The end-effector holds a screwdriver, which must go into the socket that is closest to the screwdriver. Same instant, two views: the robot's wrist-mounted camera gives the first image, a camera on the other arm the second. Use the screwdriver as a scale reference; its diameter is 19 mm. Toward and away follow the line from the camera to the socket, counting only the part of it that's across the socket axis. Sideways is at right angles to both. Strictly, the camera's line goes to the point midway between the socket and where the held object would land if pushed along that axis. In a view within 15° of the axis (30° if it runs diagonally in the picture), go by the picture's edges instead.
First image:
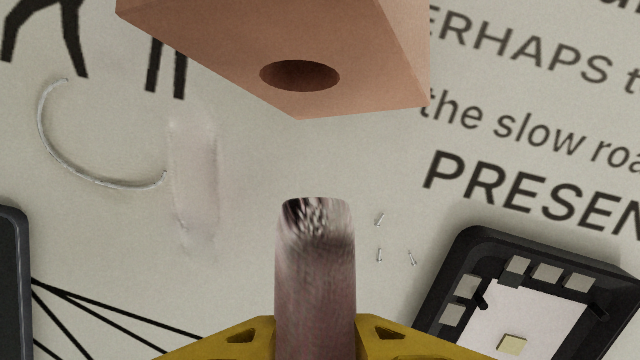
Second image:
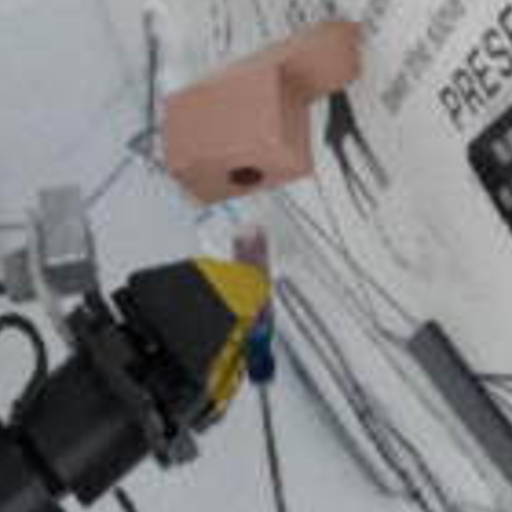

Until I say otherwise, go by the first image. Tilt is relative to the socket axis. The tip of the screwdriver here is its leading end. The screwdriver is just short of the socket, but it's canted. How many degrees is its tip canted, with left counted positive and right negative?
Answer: +2°

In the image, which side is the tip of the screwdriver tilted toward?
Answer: Left

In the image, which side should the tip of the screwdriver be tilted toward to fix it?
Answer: Right

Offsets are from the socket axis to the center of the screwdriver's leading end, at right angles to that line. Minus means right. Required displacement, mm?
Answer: 4.8 mm

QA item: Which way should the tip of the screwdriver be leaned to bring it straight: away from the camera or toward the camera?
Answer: The tip should be leaned 3° toward the camera.

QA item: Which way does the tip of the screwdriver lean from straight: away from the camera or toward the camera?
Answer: The tip leans 3° away from the camera.

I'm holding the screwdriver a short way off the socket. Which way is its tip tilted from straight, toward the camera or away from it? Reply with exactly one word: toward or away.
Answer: away
